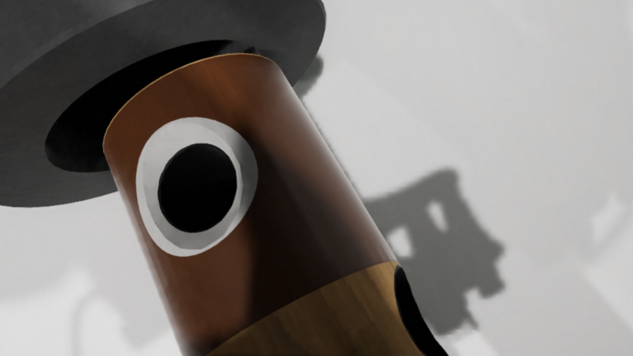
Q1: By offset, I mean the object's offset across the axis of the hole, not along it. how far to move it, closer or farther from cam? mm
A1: closer, 2 mm
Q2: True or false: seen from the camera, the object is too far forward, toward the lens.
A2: False
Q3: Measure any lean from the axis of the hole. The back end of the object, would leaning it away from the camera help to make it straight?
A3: Yes
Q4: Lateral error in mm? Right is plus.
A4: 5 mm
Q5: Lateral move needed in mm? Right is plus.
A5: -5 mm
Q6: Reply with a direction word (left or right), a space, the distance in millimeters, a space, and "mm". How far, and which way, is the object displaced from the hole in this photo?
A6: right 5 mm
